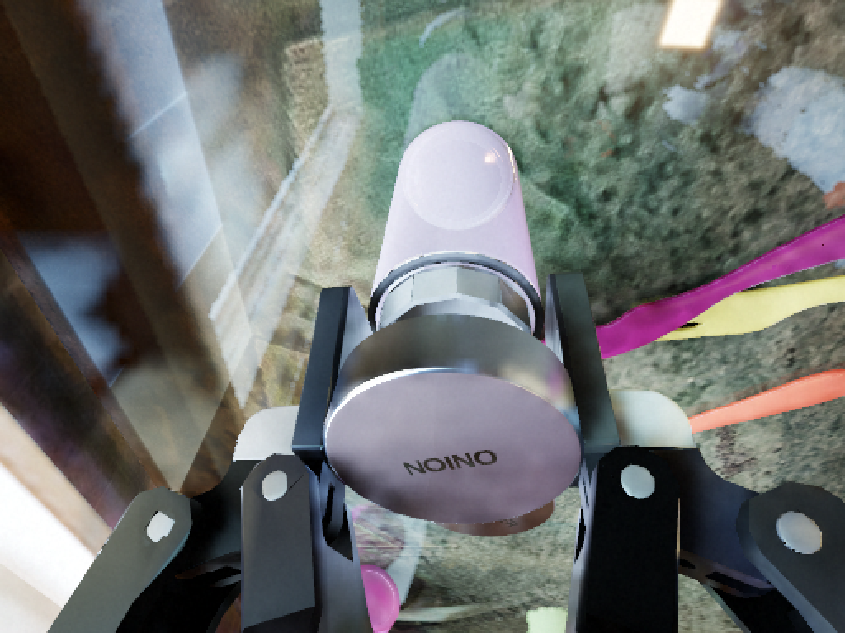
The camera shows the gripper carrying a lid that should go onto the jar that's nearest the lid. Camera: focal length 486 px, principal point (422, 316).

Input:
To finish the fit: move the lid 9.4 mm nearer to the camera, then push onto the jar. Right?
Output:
No. That move goes the wrong way. Swing the lid's rear end 3 degrees further from the camera, pivoting on its leading end. Shift the lid 9.4 mm further from the camera. Then slide it straight on.
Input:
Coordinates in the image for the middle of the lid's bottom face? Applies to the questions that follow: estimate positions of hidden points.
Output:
(452, 402)
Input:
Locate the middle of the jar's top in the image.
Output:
(453, 355)
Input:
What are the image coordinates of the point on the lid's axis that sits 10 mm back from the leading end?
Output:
(450, 447)
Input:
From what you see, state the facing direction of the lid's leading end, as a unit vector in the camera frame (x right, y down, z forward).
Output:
[0.08, -0.64, 0.77]
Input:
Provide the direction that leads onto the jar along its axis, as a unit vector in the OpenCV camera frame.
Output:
[0.06, -0.67, 0.74]
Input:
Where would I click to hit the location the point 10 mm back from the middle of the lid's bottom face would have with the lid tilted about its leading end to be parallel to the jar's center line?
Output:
(451, 449)
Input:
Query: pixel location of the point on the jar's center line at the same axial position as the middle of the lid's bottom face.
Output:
(452, 431)
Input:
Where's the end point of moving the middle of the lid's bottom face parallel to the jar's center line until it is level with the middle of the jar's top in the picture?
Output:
(454, 326)
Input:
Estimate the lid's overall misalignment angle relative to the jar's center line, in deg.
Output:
3 degrees
